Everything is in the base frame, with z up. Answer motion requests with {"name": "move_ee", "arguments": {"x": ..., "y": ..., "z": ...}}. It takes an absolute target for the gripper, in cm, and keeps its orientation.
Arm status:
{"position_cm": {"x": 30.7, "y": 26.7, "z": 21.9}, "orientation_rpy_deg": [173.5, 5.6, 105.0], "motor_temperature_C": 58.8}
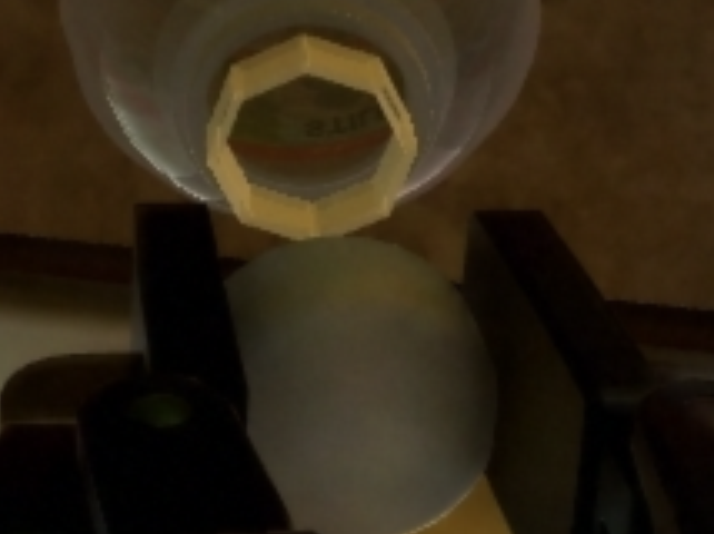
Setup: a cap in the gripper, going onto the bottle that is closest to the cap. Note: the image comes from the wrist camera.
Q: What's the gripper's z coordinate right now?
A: 21.9

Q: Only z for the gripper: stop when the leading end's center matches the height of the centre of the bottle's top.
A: {"name": "move_ee", "arguments": {"x": 30.7, "y": 26.7, "z": 18.8}}
